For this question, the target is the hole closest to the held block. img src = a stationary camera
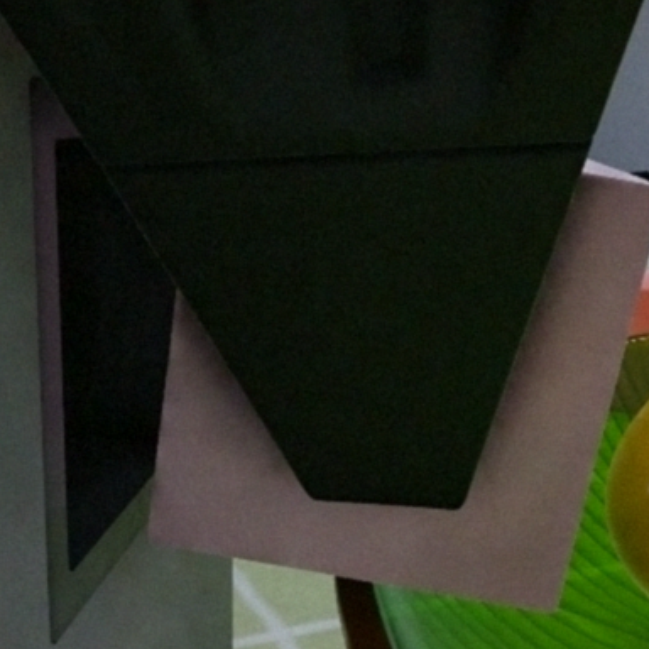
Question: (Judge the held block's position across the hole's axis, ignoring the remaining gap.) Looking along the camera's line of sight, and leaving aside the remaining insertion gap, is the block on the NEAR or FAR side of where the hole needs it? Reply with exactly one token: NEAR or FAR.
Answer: NEAR

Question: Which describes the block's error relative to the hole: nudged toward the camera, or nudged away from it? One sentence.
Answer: It's nudged toward the camera.

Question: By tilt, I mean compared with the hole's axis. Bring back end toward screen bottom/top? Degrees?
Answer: Toward screen top, 6°

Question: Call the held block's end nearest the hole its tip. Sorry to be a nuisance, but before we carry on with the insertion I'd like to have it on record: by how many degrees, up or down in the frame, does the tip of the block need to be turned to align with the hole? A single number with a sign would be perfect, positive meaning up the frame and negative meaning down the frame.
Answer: -6°

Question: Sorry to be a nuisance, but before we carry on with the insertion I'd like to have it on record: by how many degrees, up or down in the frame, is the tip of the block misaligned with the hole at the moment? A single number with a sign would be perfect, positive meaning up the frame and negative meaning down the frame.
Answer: +6°

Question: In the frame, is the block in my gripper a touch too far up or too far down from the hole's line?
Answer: up

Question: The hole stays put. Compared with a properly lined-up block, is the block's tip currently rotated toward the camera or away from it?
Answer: The tip is rotated 9° toward the camera.

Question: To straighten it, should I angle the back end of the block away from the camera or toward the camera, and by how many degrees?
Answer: Toward the camera, 9 degrees

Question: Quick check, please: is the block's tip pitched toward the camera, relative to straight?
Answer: Yes
